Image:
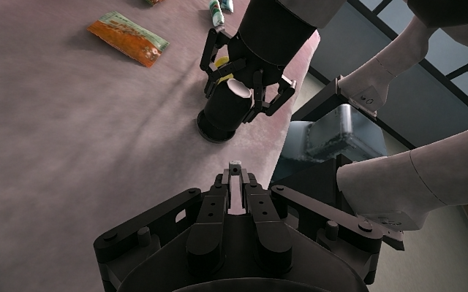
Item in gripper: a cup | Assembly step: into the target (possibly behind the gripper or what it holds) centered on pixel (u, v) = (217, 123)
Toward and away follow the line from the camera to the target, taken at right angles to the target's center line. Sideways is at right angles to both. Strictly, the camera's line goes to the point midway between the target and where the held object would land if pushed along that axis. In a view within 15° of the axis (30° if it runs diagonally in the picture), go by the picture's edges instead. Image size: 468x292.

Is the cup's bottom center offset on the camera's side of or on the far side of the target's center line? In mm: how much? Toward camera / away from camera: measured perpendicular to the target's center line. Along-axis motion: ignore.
Hard to tell from this view: probably between 2.0 mm to the camera's side and 9.0 mm to the far side. I'd look again from closer, or from another side.
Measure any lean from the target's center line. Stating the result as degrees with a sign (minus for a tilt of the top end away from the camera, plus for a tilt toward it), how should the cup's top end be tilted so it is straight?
+9°
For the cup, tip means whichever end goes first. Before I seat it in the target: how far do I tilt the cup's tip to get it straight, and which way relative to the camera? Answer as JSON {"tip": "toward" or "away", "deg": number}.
{"tip": "away", "deg": 9}
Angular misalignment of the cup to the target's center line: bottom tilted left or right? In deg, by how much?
Left, 1°
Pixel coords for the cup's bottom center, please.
[222, 115]
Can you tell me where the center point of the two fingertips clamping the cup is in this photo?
[226, 108]
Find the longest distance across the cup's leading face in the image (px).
40 px
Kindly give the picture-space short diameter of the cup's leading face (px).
24 px
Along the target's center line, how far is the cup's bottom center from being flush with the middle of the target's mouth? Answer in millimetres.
Hard to tell from this far: about 5 to 39 mm. A closer look would help.
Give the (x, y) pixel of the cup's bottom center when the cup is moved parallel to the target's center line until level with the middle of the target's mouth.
[219, 122]
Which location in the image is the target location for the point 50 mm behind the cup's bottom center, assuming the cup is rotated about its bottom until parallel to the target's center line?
[232, 98]
